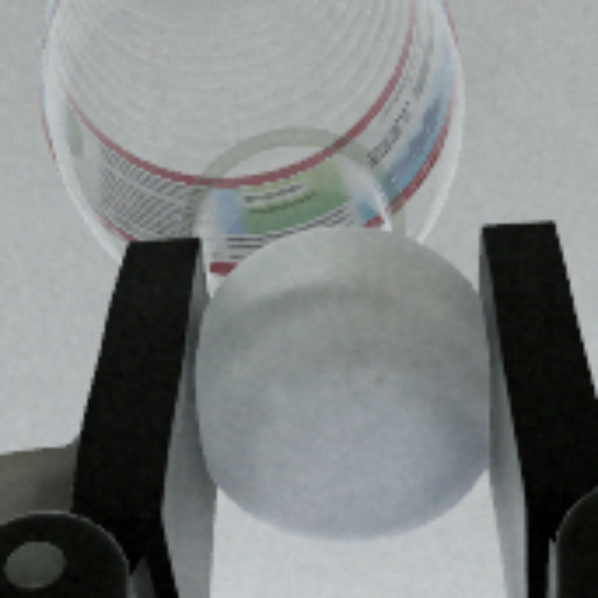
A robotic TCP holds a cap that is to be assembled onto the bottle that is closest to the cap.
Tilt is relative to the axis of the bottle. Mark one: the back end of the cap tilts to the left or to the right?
left
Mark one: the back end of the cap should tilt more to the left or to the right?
right
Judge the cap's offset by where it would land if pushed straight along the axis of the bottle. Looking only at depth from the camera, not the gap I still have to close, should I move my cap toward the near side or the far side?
Toward the far side.
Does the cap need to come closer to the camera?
No.
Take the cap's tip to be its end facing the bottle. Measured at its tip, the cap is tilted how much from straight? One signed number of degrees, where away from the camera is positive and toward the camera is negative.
+7.3°
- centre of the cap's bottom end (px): (346, 361)
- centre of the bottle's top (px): (306, 277)
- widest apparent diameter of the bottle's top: 195 px
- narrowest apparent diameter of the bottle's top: 166 px
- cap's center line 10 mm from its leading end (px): (345, 416)
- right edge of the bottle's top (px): (400, 248)
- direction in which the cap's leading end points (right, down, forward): [-0.01, -0.36, 0.93]
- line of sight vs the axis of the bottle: 31.5°
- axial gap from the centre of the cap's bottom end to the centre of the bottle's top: 28.5 mm
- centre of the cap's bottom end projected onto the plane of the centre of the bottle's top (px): (301, 220)
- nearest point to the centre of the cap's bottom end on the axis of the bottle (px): (350, 424)
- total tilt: 11.4°
